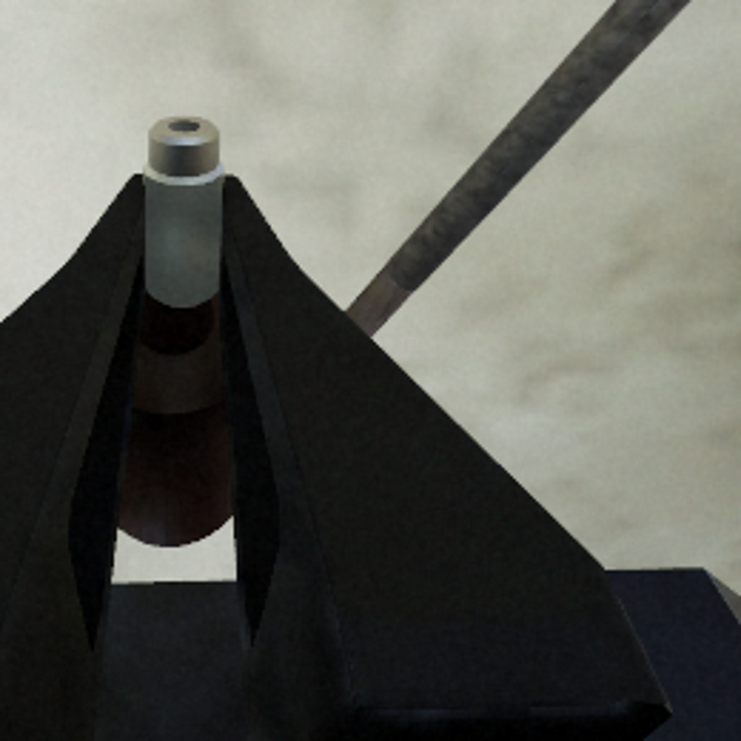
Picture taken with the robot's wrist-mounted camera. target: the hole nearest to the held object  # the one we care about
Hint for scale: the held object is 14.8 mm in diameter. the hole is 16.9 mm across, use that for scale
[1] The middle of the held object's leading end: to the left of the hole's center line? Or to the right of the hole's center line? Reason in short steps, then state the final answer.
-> Leading end at (182, 289), hole at (173, 316)
Gap along the axis ≈ 8.3 mm
Pushed straight in, it lands at (182, 318)
Its miss has a component of 8.4 px to the right
Scale that way ≈ 4.92 px/mm
Offset = 8.4 / 4.92 = 1.7 mm
So: Right
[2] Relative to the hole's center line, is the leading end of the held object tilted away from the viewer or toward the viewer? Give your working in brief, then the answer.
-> If it were straight, the held object would be seen about 41° from end-on
It's seen about 53° from end-on
Its rear end leans 53 - 41 = 12° away from the viewer, so its leading end points toward the viewer
So: Toward
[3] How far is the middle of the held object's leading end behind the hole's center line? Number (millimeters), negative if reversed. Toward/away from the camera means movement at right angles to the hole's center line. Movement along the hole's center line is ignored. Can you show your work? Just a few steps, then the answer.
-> Leading end at (182, 289), hole at (173, 316)
Gap along the axis ≈ 8.3 mm
Pushed straight in, it lands at (182, 318)
Its miss has a component of 1.8 px toward the viewer
Scale that way ≈ 4.28 px/mm
Offset = 1.8 / 4.28 = 0.4 mm
So: -0.4
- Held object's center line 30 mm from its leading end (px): (184, 146)
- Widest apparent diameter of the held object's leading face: 71 px
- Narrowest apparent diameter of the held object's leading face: 46 px
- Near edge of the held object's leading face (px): (182, 313)
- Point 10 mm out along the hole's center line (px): (174, 281)
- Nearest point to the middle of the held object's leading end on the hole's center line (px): (174, 287)
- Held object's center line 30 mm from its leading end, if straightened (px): (184, 166)
